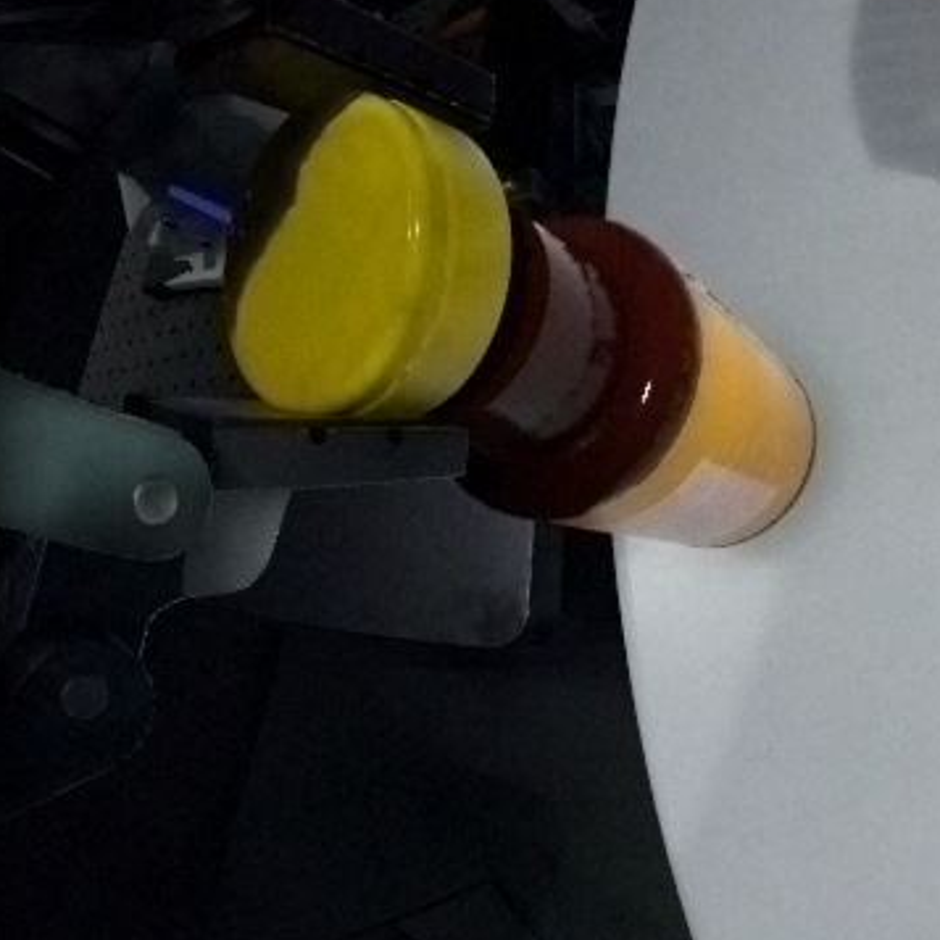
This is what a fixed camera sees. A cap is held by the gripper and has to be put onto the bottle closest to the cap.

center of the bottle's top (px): (447, 308)
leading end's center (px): (392, 267)
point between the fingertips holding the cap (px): (431, 276)
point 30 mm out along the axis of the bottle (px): (272, 212)
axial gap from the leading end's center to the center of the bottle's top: 8 mm
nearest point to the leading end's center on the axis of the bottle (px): (406, 286)
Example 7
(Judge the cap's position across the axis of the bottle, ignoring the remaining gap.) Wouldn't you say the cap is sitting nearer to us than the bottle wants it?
No
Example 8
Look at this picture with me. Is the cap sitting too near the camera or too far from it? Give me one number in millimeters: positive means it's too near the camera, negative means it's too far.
-4 mm
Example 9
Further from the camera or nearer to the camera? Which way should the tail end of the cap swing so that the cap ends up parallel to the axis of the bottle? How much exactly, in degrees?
4° further
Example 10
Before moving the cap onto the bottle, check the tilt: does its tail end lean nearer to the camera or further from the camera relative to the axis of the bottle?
nearer
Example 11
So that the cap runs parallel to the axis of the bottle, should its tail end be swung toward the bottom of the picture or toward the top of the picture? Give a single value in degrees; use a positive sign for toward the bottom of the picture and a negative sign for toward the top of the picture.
-13
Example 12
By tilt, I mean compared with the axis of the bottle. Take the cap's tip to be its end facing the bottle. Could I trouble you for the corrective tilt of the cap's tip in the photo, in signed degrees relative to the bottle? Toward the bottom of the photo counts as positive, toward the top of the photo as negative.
+13°
